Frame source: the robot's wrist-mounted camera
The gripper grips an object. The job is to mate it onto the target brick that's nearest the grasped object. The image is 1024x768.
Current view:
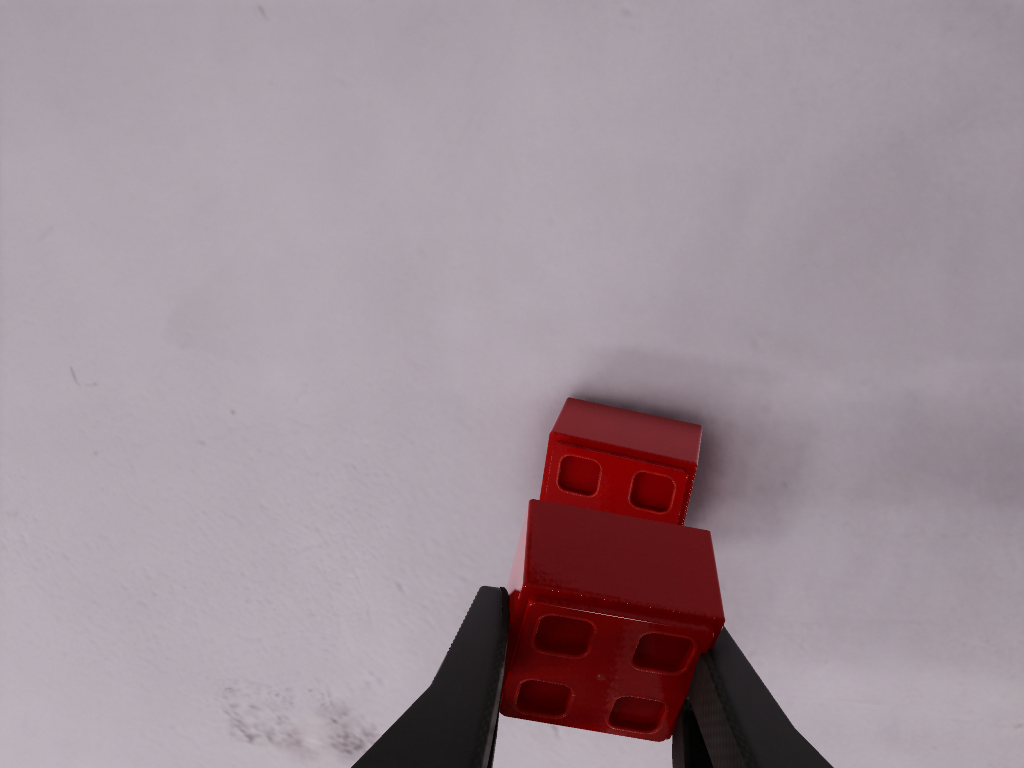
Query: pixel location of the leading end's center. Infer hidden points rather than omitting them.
(599, 578)
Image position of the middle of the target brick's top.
(609, 515)
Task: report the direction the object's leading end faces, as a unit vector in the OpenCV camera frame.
[0.06, -0.56, 0.82]
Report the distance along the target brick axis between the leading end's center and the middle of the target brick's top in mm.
33 mm
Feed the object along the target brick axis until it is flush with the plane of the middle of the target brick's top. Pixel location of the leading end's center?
(624, 489)
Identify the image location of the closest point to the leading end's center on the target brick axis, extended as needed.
(582, 606)
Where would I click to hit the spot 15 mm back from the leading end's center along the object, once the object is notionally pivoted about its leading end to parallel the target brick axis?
(585, 630)
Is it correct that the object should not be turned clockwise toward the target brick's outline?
Yes
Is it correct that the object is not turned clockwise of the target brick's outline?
No
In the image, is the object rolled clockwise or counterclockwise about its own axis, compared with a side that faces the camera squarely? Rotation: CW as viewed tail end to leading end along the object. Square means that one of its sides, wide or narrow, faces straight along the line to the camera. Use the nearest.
clockwise
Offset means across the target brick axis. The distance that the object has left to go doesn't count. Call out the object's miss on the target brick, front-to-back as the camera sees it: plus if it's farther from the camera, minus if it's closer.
-7 mm
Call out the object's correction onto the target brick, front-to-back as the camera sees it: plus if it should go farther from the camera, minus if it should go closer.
+7 mm
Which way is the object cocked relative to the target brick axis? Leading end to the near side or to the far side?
near side
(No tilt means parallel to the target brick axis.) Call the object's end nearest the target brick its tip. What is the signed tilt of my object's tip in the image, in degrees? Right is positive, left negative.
-12.2°
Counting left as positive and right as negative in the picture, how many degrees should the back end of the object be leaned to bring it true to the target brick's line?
12.2°
